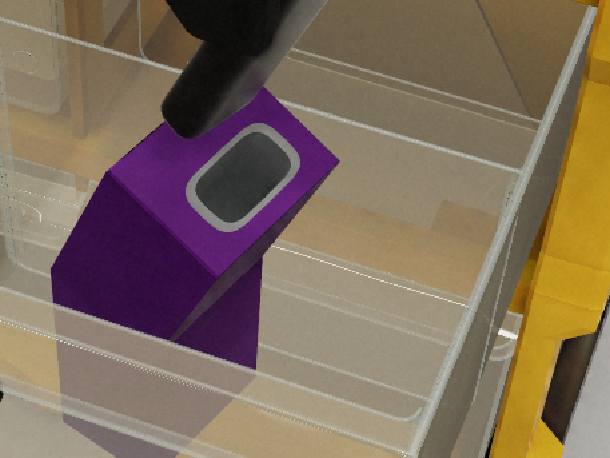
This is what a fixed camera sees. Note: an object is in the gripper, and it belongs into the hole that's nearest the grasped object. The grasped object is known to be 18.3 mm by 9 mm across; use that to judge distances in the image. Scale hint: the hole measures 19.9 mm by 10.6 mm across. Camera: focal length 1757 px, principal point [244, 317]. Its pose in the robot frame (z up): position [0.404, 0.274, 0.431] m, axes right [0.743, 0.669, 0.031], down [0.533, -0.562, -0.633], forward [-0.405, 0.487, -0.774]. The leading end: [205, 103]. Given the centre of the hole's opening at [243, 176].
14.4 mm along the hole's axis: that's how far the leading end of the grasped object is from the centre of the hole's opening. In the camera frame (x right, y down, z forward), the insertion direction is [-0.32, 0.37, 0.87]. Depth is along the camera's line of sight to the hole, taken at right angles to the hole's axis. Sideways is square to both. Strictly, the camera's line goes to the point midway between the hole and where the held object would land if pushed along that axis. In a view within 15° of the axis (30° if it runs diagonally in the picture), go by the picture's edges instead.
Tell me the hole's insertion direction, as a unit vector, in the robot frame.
[-0.39, 0.00, -0.92]
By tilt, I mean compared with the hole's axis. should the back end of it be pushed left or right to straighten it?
left
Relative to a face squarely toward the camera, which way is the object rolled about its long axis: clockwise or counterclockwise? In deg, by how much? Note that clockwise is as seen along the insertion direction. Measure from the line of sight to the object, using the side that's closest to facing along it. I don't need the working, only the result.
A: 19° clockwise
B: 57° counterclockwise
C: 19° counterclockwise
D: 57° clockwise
A
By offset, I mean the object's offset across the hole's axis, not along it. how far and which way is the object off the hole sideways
12.5 mm left
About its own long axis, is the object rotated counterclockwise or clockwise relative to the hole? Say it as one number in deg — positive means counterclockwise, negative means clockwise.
-7
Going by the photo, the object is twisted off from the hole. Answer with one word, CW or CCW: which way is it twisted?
CW
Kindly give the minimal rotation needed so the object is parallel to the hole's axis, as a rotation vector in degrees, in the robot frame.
[1, -2, 0]
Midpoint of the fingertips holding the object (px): [270, 10]
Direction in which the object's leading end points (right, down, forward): [-0.35, 0.36, 0.87]
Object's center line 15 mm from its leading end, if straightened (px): [233, 59]
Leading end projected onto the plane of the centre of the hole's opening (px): [181, 142]
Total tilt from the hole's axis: 2°
